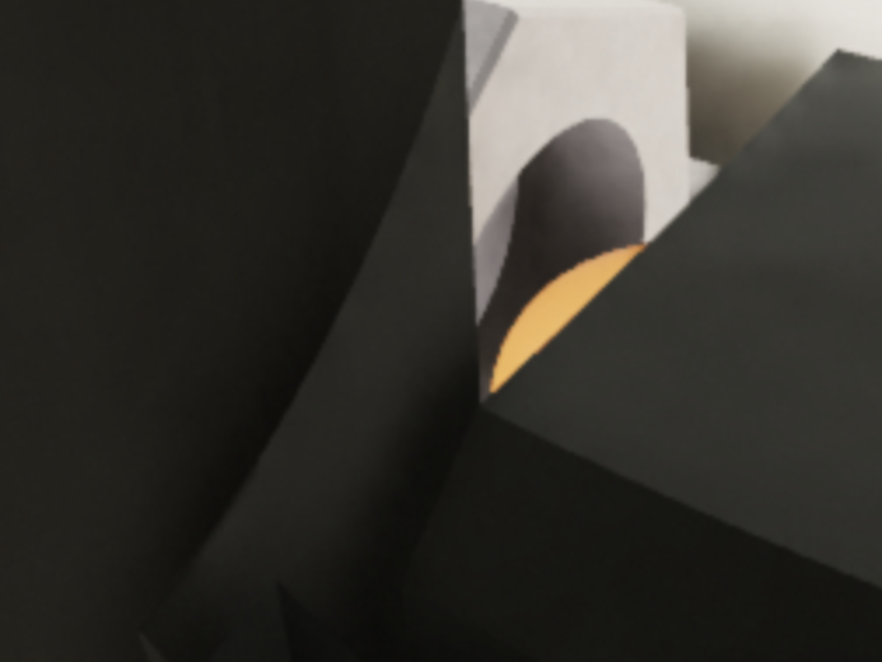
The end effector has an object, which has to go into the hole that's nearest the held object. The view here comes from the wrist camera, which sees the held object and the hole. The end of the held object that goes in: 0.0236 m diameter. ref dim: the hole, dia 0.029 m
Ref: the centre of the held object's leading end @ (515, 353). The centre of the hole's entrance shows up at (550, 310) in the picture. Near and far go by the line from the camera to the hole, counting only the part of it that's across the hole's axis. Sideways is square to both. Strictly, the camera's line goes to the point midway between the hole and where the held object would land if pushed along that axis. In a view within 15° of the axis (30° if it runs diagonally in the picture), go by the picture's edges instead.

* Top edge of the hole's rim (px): (622, 126)
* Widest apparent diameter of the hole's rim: 397 px
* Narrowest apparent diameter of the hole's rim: 168 px
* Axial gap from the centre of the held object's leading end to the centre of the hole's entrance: 4.7 mm
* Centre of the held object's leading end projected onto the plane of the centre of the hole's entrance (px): (453, 327)

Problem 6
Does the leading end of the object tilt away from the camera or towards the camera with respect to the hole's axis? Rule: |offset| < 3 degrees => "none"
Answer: none

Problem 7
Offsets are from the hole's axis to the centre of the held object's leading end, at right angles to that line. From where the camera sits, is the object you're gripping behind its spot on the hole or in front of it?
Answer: In front

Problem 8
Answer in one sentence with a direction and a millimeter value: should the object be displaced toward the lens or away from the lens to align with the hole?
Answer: It should be displaced 12.8 mm away from the lens.

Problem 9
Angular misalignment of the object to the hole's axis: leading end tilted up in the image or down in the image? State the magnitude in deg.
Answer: 0 degrees
